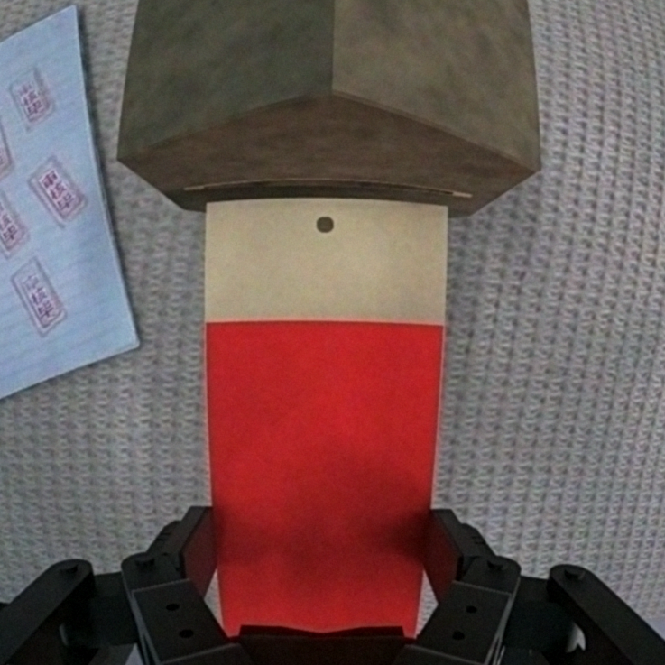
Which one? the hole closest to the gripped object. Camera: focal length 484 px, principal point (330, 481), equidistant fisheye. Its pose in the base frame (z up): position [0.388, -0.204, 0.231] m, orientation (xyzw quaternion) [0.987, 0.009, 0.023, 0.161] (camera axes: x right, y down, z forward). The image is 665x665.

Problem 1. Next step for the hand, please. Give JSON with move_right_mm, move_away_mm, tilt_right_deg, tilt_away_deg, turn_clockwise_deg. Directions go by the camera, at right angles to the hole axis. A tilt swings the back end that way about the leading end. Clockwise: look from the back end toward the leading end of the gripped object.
{"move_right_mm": 0.1, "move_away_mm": 1.6, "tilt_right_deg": 0, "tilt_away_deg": 0, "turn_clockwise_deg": 0}

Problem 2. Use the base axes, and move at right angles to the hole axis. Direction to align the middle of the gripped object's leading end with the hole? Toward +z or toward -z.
-z

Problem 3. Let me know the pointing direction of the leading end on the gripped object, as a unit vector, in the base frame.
[0.00, 1.00, 0.00]

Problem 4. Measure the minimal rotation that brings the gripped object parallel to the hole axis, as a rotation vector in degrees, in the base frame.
[0, 0, 0]
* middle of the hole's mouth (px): (328, 182)
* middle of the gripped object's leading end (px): (327, 197)
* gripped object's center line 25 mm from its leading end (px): (325, 281)
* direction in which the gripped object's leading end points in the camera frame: [0.02, -0.95, -0.32]
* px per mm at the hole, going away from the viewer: 1.0
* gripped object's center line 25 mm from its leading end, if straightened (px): (325, 281)
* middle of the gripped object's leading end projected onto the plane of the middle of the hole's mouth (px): (327, 180)
